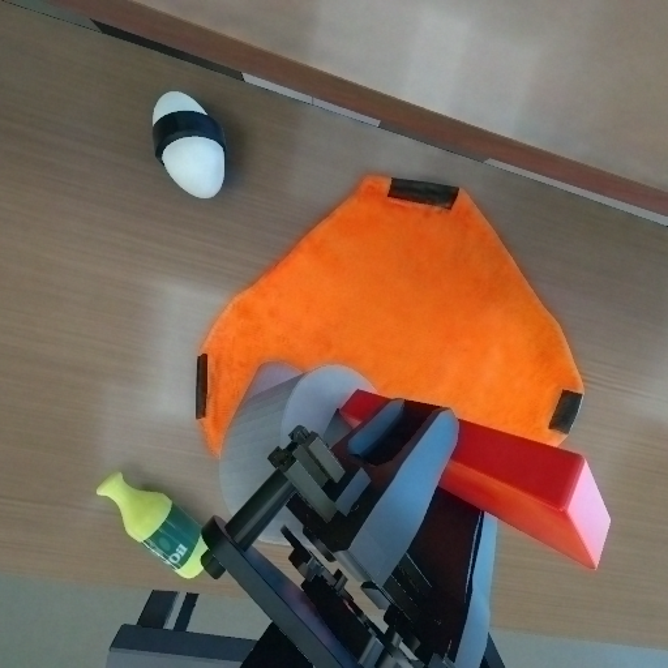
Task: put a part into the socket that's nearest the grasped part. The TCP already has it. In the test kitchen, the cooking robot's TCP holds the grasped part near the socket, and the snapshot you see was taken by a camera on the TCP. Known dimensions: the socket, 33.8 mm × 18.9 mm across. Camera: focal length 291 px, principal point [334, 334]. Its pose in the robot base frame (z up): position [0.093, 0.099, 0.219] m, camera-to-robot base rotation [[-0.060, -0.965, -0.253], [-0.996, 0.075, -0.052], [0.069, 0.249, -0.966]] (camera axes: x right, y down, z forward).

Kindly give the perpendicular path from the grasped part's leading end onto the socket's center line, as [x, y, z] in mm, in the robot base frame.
[-7.6, 1.8, 8.8]
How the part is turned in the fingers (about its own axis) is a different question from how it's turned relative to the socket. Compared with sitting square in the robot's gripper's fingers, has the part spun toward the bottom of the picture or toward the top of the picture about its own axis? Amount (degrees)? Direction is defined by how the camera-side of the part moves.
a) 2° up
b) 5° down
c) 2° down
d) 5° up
b
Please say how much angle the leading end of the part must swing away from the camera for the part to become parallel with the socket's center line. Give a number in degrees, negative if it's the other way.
-16
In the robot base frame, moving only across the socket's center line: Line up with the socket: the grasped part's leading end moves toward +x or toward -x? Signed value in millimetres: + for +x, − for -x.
-7.6
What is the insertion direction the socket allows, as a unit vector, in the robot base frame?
[-0.47, 0.70, -0.55]
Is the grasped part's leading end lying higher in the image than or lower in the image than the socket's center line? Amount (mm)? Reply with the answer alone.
11.0 mm higher
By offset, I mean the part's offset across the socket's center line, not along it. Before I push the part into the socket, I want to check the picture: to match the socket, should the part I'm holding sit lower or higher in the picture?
lower
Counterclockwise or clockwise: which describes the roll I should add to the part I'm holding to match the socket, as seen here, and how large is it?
Clockwise, 4°.
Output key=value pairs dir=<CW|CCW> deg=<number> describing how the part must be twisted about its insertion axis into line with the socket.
dir=CW deg=4
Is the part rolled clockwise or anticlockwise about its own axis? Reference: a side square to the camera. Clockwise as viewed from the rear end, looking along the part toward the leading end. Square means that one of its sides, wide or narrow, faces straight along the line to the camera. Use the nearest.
clockwise
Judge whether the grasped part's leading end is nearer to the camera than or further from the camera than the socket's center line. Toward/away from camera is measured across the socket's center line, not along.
further
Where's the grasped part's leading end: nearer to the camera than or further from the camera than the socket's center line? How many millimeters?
4.2 mm further
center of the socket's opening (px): [351, 445]
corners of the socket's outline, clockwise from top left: [337, 406], [376, 452], [366, 486], [321, 437]
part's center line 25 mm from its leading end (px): [400, 434]
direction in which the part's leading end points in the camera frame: [-0.53, -0.02, 0.85]
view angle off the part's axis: 41°
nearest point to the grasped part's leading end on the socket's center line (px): [363, 443]
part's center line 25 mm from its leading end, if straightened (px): [407, 407]
